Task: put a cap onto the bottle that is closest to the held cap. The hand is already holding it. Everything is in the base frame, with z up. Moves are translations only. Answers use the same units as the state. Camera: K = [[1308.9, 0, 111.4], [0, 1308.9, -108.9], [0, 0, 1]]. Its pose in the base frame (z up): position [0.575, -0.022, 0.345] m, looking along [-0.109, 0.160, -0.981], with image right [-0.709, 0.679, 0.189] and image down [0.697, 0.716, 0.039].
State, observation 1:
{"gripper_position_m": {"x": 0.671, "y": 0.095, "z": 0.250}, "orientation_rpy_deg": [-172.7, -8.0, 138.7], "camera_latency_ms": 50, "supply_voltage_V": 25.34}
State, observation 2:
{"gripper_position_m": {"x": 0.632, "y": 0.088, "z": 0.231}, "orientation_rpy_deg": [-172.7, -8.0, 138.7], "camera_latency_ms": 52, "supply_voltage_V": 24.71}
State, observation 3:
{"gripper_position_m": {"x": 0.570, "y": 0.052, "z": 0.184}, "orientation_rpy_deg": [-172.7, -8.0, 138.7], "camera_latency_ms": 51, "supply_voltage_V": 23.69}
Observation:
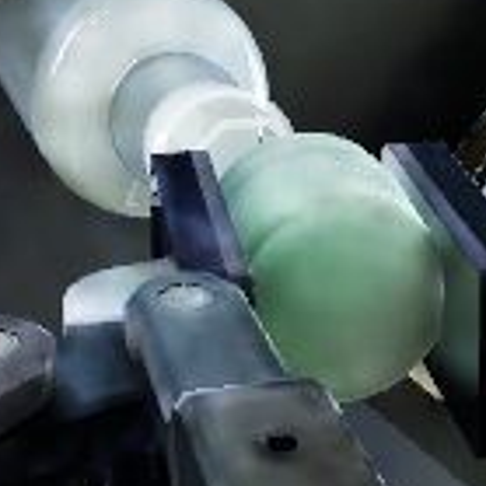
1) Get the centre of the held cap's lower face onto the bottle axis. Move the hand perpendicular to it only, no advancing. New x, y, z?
{"x": 0.570, "y": 0.056, "z": 0.184}
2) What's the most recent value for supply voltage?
23.69 V
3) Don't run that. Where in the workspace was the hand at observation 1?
{"x": 0.671, "y": 0.095, "z": 0.250}
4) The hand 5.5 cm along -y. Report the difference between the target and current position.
{"x": 0.000, "y": -0.055, "z": 0.000}
